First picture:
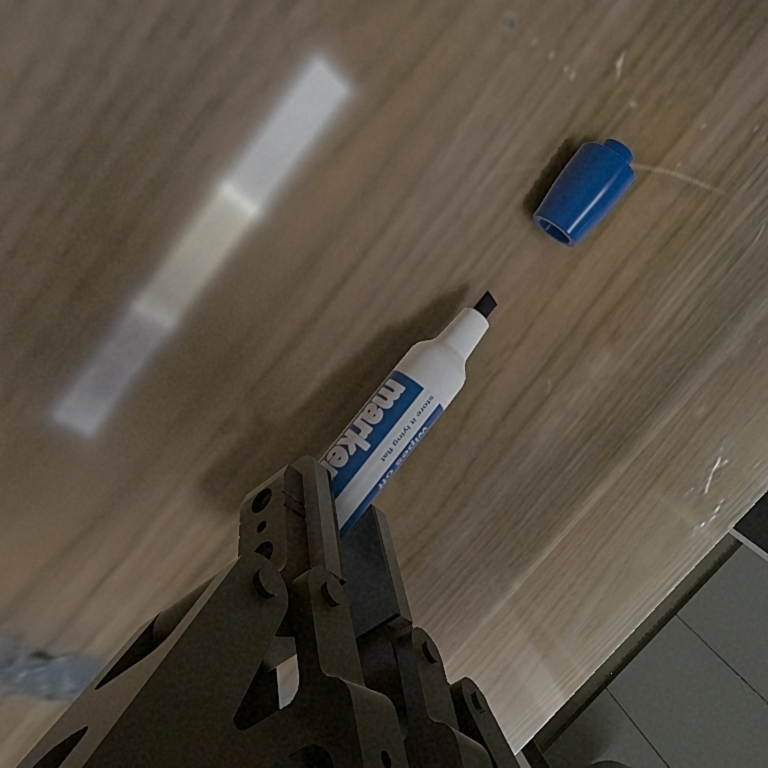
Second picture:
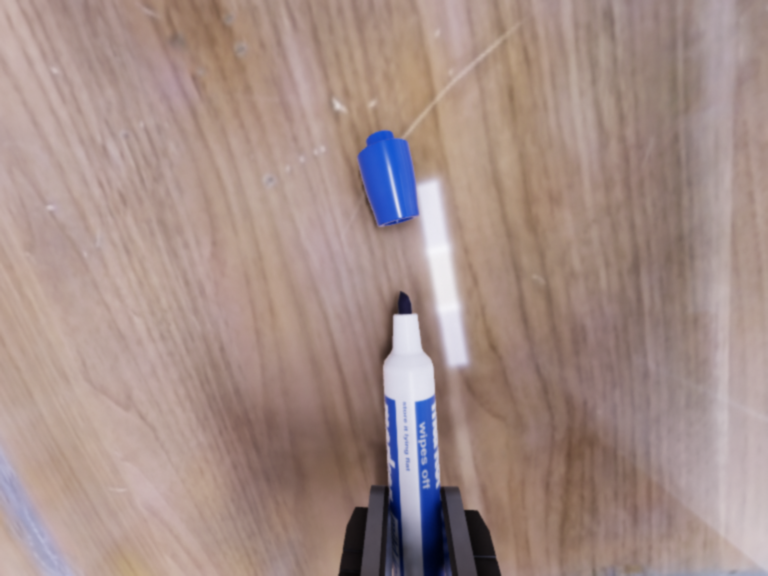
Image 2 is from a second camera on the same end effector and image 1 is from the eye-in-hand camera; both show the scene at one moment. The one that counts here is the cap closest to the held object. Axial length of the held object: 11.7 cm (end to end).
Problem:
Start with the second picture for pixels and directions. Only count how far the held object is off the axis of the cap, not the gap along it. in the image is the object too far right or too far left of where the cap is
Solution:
too far left
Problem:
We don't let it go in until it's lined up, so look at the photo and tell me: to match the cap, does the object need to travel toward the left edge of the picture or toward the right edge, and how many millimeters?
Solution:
Toward the right edge, 4.3 mm
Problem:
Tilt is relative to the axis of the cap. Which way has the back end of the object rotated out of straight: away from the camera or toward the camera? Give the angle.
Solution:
Toward the camera, 13°
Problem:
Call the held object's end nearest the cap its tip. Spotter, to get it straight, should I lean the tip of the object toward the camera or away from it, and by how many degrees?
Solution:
Toward the camera, 13°
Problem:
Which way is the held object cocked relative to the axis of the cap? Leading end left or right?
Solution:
right
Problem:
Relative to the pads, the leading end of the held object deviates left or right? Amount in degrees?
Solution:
0°
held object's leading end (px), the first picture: (492, 292)
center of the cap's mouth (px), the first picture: (553, 231)
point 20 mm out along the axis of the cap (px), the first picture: (509, 287)
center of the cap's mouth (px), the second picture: (398, 221)
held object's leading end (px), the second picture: (402, 290)
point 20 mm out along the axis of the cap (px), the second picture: (411, 275)
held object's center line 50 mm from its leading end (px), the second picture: (409, 428)
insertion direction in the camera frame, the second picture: [-0.24, -0.96, -0.16]
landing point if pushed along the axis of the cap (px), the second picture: (386, 224)
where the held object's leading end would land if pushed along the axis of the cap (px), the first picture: (547, 223)
